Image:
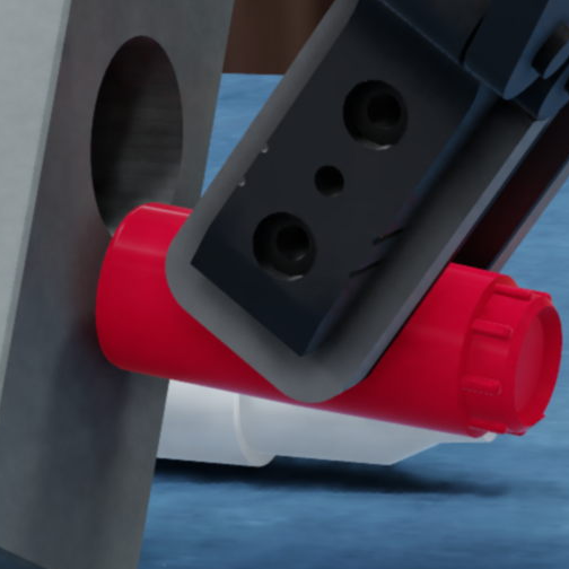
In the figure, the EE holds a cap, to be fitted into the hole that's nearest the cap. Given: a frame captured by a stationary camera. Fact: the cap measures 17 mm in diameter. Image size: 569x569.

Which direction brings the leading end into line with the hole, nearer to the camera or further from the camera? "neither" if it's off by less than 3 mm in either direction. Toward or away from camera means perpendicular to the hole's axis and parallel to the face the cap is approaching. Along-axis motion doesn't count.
further
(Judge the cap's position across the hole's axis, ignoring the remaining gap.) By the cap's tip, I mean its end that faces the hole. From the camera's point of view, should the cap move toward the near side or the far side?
Toward the far side.
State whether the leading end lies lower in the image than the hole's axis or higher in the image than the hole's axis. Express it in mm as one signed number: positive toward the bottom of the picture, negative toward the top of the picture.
14
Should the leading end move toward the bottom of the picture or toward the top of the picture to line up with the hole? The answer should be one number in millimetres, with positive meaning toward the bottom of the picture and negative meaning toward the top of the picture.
-14
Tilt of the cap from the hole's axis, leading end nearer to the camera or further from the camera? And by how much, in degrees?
0°
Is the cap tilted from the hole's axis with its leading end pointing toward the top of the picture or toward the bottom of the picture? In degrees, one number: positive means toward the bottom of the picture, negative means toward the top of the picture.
-6
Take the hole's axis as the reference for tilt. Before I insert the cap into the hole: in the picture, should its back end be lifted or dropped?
Lifted
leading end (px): x=134, y=284
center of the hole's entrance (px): x=137, y=141
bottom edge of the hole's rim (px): x=130, y=247
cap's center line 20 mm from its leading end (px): x=314, y=321
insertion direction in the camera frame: [-0.90, -0.07, 0.42]
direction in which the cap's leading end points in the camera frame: [-0.89, -0.19, 0.41]
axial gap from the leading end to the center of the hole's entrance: 3 mm
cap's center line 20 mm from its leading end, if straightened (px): x=317, y=298
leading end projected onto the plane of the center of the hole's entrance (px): x=106, y=282
